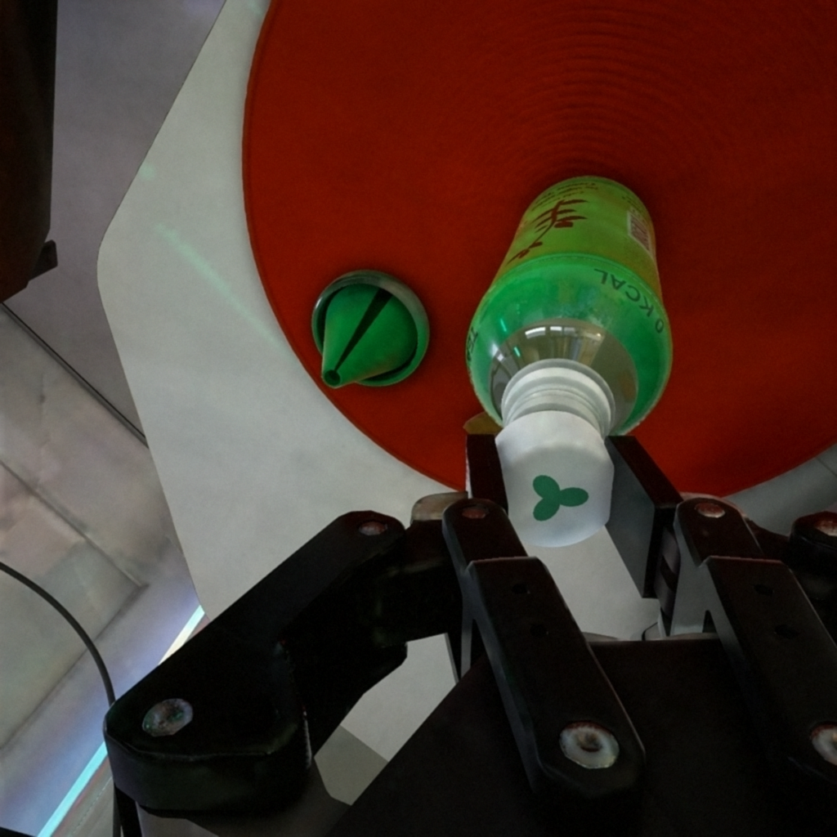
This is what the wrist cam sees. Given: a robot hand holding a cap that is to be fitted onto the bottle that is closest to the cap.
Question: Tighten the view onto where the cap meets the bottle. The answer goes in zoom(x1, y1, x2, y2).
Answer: zoom(470, 360, 640, 530)
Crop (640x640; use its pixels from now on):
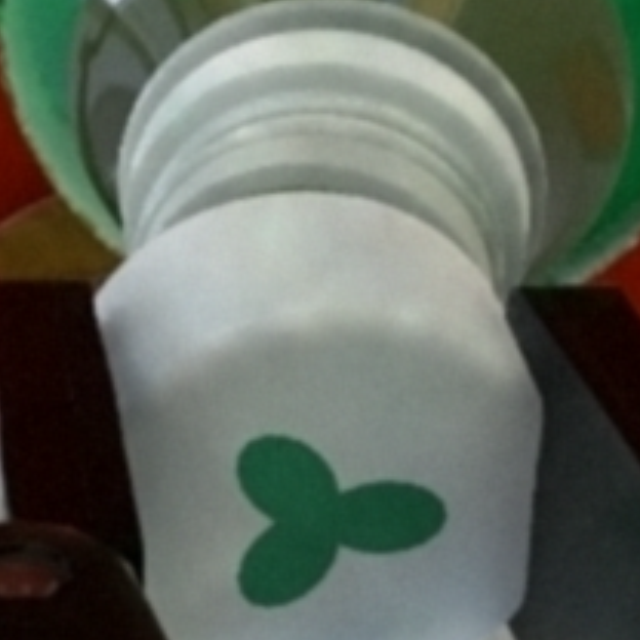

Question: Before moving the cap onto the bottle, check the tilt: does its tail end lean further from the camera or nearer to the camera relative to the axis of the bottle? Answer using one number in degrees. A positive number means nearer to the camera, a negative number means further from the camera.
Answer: 4

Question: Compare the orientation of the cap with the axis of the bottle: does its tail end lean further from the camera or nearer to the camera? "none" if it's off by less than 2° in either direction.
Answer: Nearer

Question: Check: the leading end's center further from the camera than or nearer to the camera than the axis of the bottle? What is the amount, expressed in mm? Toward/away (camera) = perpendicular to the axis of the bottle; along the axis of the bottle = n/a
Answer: Nearer, 1.5 mm

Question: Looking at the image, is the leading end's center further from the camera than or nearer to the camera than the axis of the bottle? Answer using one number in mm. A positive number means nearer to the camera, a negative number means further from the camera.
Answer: 1.5

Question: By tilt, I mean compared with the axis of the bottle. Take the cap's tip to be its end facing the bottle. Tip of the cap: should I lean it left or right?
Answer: Right.

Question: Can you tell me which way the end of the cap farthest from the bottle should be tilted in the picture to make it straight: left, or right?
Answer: Left

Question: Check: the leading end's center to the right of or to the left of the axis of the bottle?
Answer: Left

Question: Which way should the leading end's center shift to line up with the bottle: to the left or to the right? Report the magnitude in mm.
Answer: Right, 0.8 mm

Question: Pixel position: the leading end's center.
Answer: (285, 386)

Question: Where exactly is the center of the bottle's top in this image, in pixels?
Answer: (307, 317)

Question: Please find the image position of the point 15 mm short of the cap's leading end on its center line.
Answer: (321, 508)

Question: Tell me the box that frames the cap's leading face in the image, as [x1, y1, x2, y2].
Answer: [60, 185, 512, 572]

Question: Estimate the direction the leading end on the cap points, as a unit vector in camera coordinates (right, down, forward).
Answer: [0.01, -0.45, 0.89]

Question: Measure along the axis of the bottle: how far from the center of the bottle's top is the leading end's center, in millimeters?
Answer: 11.5 mm

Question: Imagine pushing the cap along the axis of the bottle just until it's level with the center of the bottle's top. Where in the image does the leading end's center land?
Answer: (299, 299)

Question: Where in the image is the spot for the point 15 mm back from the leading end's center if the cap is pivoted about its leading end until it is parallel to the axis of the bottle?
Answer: (263, 515)
